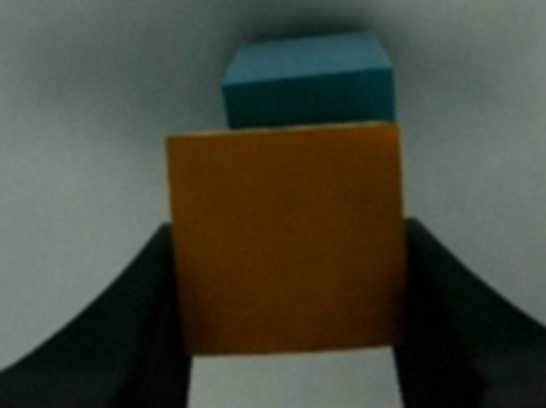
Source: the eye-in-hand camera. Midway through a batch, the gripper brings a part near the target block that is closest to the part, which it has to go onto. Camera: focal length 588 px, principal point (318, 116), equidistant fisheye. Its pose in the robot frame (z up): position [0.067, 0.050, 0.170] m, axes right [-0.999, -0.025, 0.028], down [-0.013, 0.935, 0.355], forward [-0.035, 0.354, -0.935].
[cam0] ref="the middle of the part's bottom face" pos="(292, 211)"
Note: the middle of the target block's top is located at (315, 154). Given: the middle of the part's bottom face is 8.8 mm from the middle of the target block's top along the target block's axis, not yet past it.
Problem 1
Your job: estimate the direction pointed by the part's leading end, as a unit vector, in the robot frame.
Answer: [-0.01, 0.36, -0.93]

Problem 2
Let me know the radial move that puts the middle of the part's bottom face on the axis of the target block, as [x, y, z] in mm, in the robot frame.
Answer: [-5.5, -10.7, 0.0]

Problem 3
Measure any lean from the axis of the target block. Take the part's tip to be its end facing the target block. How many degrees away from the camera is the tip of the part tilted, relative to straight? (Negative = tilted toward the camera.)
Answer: 21°

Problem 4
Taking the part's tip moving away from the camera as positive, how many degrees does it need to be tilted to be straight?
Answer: -21°

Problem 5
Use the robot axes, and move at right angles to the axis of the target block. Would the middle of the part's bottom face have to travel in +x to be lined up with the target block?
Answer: No

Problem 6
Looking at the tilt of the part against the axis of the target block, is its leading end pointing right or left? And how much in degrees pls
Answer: 0 degrees

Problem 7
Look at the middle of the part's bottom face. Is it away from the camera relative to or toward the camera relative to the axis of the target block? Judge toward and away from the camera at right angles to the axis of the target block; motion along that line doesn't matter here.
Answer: Away

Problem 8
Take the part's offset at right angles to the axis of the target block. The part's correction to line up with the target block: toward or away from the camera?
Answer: Toward

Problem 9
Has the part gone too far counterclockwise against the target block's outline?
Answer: No

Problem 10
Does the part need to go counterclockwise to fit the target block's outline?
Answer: Yes

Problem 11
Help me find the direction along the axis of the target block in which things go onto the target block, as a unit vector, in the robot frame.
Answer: [0.00, 0.00, -1.00]

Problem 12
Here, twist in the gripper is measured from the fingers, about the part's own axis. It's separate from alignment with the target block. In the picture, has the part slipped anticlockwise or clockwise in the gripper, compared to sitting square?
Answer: anticlockwise

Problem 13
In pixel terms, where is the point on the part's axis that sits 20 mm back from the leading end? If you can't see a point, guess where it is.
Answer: (290, 226)

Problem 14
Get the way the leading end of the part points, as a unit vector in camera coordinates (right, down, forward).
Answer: [-0.03, 0.01, 1.00]

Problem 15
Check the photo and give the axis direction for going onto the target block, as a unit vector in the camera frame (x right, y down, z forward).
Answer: [-0.03, -0.35, 0.93]

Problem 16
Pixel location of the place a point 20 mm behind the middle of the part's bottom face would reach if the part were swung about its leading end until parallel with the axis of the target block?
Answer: (291, 258)

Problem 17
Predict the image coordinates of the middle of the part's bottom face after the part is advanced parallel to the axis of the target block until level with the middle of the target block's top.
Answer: (292, 193)

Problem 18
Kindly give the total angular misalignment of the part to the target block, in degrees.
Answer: 21

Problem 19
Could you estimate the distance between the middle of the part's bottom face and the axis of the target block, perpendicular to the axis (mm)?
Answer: 12
